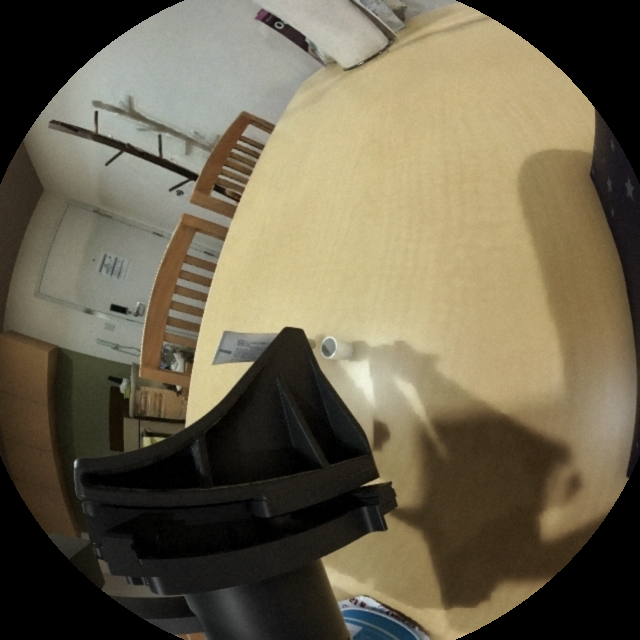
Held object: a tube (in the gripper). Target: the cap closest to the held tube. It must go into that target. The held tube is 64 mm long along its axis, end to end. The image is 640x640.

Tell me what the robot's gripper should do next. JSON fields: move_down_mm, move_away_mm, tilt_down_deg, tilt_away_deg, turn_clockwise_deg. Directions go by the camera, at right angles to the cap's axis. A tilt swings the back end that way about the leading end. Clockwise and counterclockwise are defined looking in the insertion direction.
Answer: {"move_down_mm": -0.3, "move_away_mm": -0.4, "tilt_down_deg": -12, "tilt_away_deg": 3, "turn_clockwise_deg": 0}
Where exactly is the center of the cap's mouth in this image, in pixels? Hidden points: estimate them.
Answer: (328, 347)
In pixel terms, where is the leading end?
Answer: (312, 344)
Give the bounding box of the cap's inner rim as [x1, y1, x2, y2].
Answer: [321, 338, 335, 356]
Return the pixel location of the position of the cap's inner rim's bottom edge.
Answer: (326, 356)
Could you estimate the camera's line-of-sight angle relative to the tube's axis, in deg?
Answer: 46 deg
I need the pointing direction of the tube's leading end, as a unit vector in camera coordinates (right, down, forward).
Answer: [0.69, 0.02, 0.72]
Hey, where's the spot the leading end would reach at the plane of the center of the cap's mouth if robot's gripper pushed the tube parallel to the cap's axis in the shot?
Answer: (328, 347)
